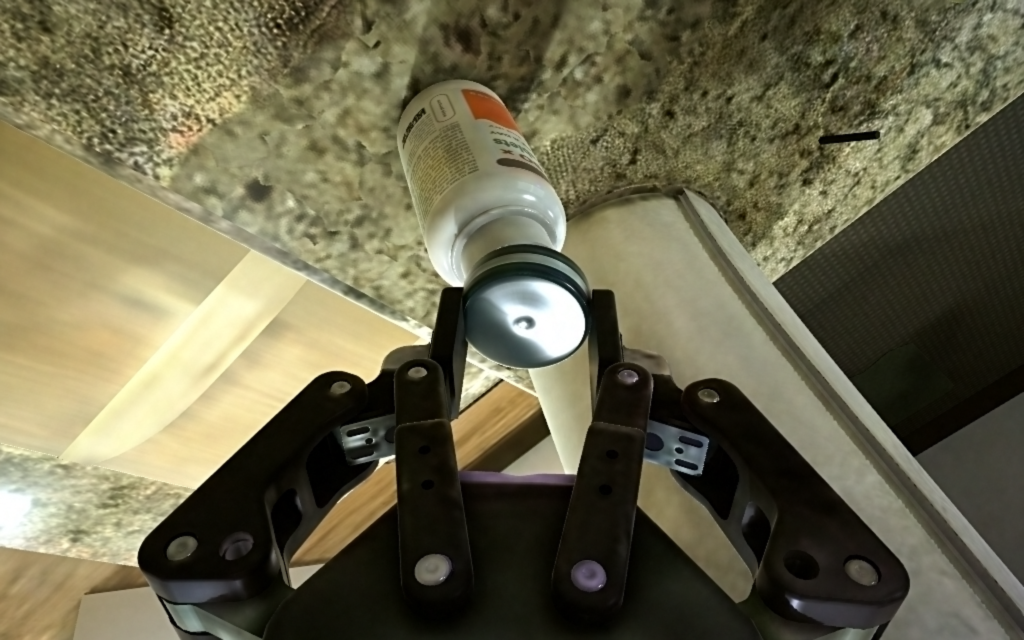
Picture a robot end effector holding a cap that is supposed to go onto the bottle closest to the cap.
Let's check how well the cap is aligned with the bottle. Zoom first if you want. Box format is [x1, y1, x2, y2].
[430, 200, 640, 410]
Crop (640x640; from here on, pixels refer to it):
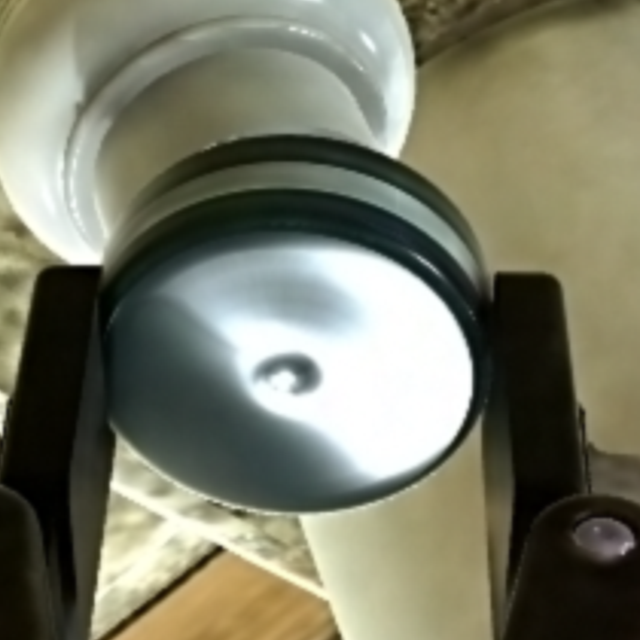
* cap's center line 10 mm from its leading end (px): (289, 356)
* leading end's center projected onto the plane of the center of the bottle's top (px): (268, 232)
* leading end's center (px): (294, 293)
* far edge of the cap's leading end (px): (344, 433)
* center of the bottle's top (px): (264, 245)

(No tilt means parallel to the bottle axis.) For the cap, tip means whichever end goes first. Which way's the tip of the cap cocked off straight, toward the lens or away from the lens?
Away
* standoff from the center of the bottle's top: 10.1 mm
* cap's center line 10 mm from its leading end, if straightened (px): (322, 358)

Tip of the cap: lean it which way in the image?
Left
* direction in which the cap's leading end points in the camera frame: [0.07, -0.65, 0.75]
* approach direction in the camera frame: [-0.26, -0.67, 0.69]
